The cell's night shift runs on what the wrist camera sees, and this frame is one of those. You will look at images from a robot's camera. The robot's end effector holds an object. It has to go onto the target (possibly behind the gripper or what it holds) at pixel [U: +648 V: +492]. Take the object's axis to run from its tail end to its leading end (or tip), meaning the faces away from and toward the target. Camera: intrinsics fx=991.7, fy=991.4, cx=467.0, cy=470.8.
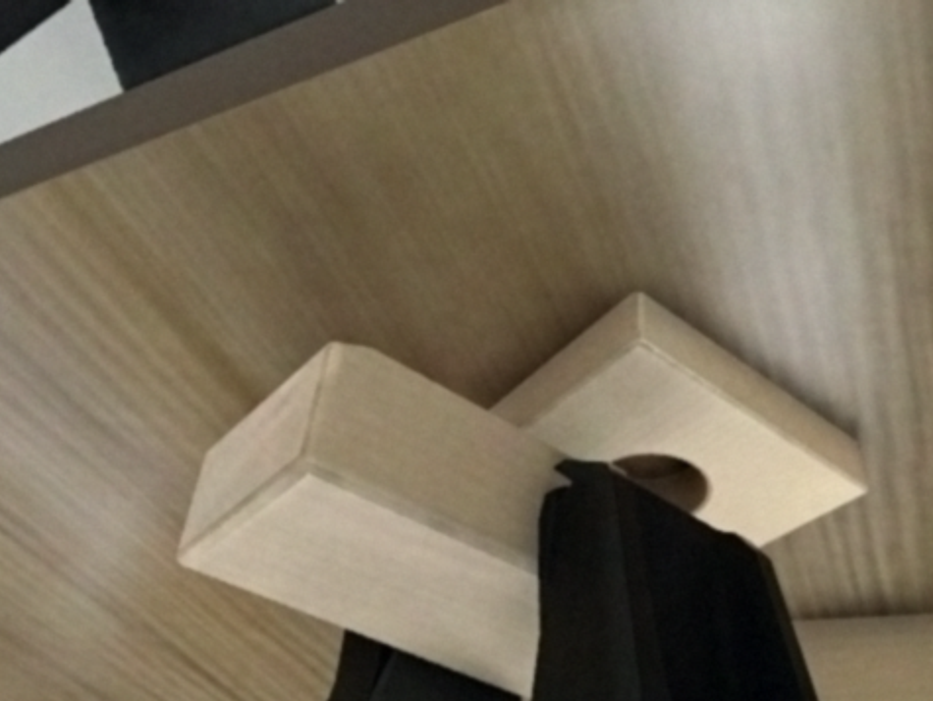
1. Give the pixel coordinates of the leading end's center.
(487, 498)
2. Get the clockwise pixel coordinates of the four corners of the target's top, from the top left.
(436, 491), (637, 336), (875, 492), (656, 603)
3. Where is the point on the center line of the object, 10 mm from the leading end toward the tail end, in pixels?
(479, 572)
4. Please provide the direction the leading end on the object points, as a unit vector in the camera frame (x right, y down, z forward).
[0.10, -0.84, 0.54]
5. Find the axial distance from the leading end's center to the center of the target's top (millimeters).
19.0
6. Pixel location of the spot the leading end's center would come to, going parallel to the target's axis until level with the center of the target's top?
(498, 383)
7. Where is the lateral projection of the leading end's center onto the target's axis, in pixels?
(651, 603)
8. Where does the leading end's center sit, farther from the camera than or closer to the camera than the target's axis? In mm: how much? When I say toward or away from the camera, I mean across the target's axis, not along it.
22.8 mm closer
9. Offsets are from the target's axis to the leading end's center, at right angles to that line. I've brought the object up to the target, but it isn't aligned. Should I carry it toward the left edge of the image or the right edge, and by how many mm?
The right edge, 21.3 mm
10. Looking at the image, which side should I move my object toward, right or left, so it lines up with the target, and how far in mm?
Right, 21.3 mm
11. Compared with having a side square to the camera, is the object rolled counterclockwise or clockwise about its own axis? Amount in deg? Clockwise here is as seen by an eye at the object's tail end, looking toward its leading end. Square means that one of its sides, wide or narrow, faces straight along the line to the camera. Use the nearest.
34° clockwise
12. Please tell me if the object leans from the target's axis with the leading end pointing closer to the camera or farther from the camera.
closer
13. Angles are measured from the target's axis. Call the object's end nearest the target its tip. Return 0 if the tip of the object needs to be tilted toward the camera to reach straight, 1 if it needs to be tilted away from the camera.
1
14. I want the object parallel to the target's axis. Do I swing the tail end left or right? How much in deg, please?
1° right
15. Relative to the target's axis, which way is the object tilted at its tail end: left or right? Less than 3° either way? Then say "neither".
neither
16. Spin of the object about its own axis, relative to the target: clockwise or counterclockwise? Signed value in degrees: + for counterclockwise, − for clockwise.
-1
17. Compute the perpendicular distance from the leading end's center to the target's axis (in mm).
31.2
